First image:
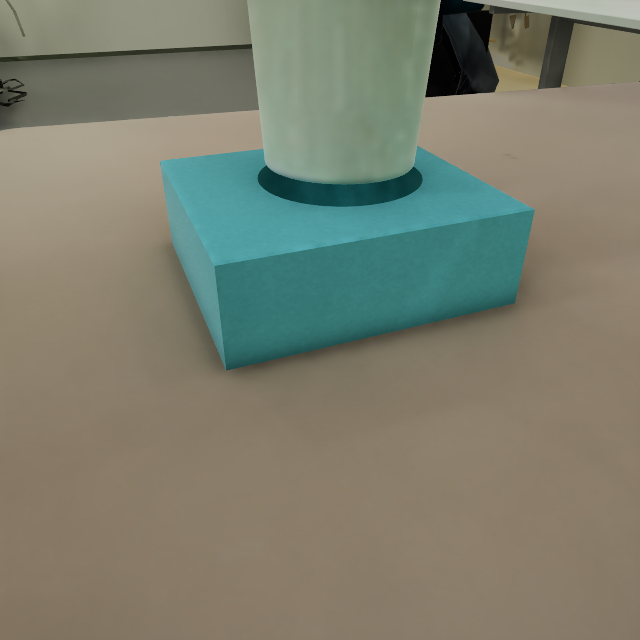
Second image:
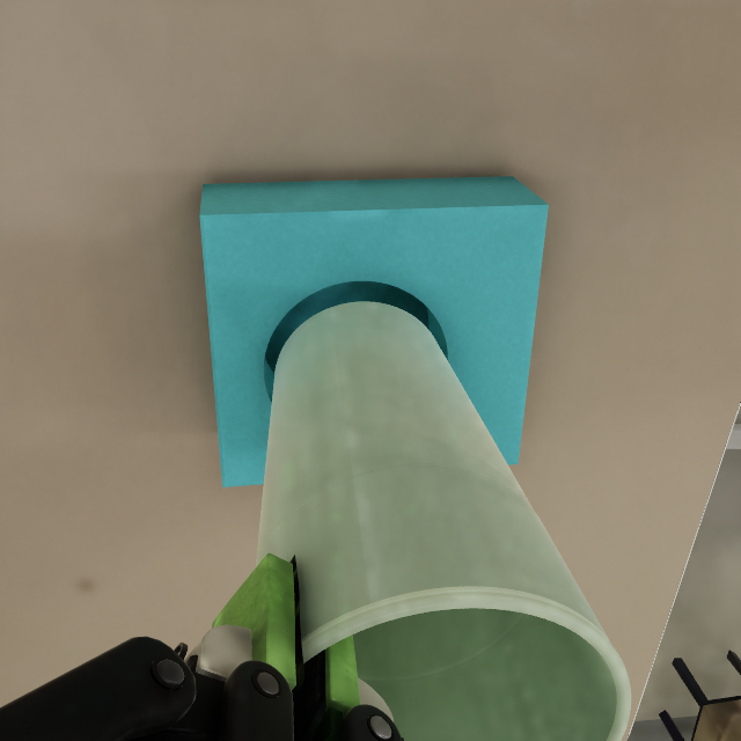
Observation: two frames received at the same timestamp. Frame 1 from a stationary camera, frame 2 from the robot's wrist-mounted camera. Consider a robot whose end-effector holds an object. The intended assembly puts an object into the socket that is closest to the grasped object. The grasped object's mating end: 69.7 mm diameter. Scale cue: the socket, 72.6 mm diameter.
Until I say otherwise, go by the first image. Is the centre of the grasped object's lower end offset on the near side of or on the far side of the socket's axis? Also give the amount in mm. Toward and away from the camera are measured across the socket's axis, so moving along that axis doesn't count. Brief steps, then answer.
The first image: leading end at (339, 164), socket at (339, 175)
The second image: leading end at (359, 375), socket at (357, 368)
Let g be the gap along the axis, d the offset away from the first image's camera, and s the offset to the right in the first image
s ≈ -0.3 mm
In the first image it looks 4.5 mm out along the axis: 0.95 g + 0.33 d = 4.5
In the second image it looks -0.1 mm across the axis (right is positive): -0.63 d - 0.77 s = -0.1
Solving: g = 4.6 mm, d = 0.5 mm
Final answer: 0.5 mm to the far side

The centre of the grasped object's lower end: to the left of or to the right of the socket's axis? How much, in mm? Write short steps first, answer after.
Leading end at (339, 164), socket at (339, 175)
Gap along the axis ≈ 4.6 mm
Pushed straight in, it lands at (339, 174)
Its miss has a component of 0.7 px left
Scale that way ≈ 2.26 px/mm
Offset = 0.7 / 2.26 = 0.3 mm
Final answer: 0.3 mm left

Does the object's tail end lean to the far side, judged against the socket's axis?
Yes
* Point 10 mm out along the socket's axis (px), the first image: (340, 152)
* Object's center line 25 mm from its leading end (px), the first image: (340, 104)
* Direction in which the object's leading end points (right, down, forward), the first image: [-0.01, 0.87, 0.49]
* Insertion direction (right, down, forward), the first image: [0.00, 0.84, 0.55]
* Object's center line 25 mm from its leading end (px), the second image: (366, 410)
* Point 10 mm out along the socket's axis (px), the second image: (360, 380)
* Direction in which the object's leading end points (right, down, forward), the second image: [-0.12, -0.50, 0.85]
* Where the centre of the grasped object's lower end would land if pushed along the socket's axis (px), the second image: (357, 369)
